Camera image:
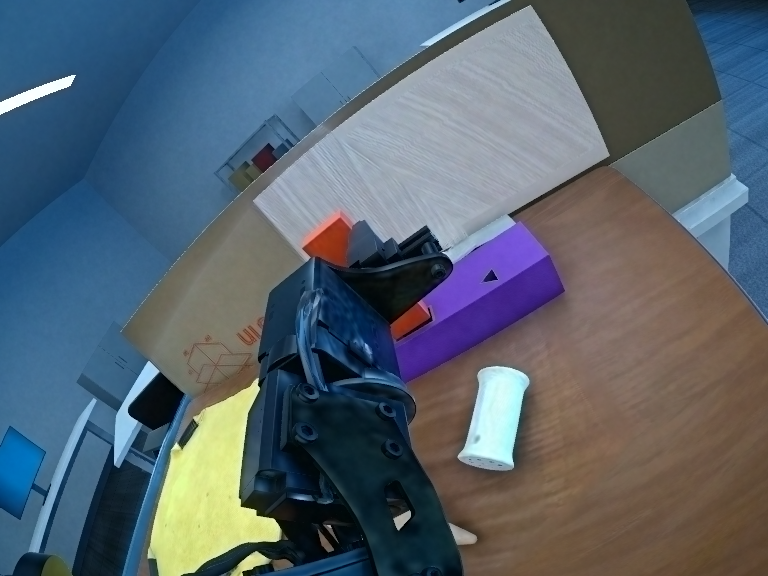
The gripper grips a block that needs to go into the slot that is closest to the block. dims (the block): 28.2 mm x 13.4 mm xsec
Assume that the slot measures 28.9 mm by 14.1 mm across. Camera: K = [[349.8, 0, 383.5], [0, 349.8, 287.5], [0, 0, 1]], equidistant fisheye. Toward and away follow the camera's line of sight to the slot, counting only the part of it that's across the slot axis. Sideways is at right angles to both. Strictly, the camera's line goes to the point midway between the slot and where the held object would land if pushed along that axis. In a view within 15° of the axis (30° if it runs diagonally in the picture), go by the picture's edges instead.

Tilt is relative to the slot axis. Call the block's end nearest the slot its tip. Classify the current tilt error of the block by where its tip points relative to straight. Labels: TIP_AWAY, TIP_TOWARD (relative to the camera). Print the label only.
TIP_TOWARD

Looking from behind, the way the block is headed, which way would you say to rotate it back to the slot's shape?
Clockwise.
